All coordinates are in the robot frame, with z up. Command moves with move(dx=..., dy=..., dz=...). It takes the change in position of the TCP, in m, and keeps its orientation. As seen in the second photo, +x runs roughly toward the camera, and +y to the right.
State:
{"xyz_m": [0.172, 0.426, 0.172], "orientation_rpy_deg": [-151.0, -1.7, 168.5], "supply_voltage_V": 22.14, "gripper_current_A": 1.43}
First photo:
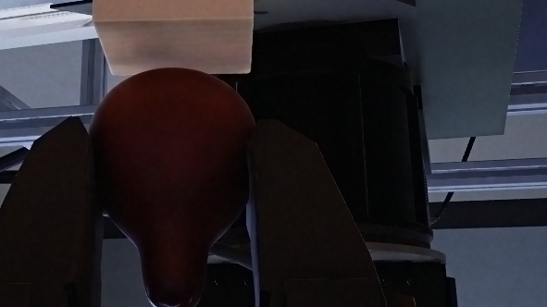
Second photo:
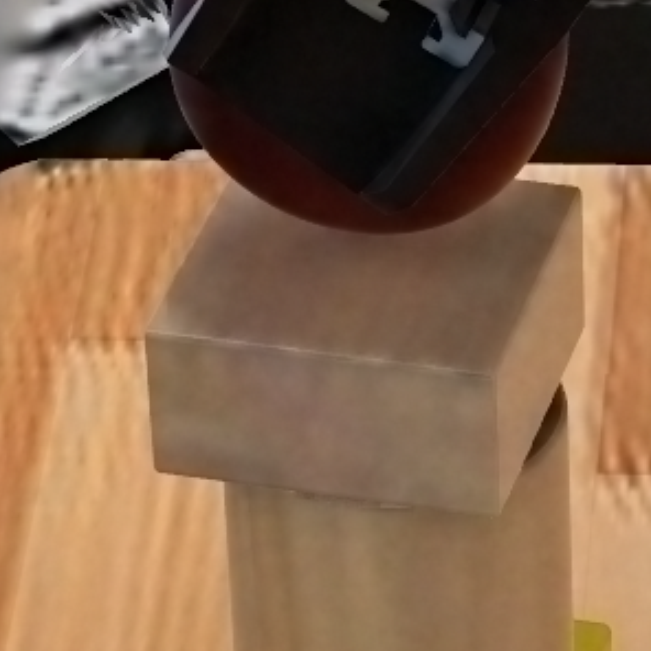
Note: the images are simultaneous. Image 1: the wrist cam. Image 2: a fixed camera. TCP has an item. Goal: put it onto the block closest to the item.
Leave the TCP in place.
move(dx=0.000, dy=0.000, dz=0.000)
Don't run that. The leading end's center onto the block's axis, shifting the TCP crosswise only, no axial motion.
move(dx=0.002, dy=0.003, dz=0.000)
